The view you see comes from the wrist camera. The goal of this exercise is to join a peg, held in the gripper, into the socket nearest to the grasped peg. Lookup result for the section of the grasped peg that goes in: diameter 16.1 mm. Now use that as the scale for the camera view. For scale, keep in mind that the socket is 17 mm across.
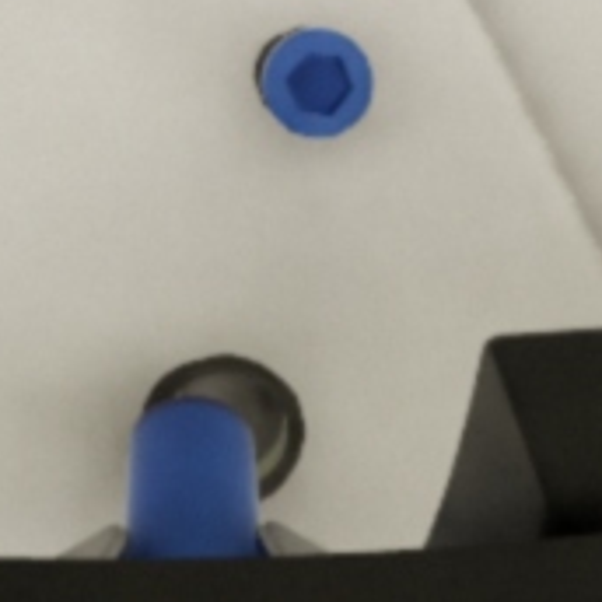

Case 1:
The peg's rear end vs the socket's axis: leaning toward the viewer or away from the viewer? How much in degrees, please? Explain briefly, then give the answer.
Leading end at (191, 443)
20 mm back along its center line: (192, 542)
If it were straight, that would be at (191, 495)
The difference has a component of 50.2 px away from the viewer
At about 7.83 px/mm, that's 50.2 / 7.83 = 6.4 mm
Its rear end leans asin(6.4 / 20) = 19° that way, so its leading end points toward the viewer
Answer: 19 degrees away

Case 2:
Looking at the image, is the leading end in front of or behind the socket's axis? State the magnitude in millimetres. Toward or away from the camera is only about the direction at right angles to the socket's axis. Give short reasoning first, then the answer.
Leading end at (191, 443), socket at (223, 433)
Gap along the axis ≈ 5.7 mm
Pushed straight in, it lands at (191, 430)
Its miss has a component of 4.1 px toward the viewer
Scale that way ≈ 7.02 px/mm
Offset = 4.1 / 7.02 = 0.6 mm
Answer: 0.6 mm in front

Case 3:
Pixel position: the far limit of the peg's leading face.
(193, 491)

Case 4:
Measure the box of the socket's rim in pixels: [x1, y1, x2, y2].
[158, 372, 287, 492]
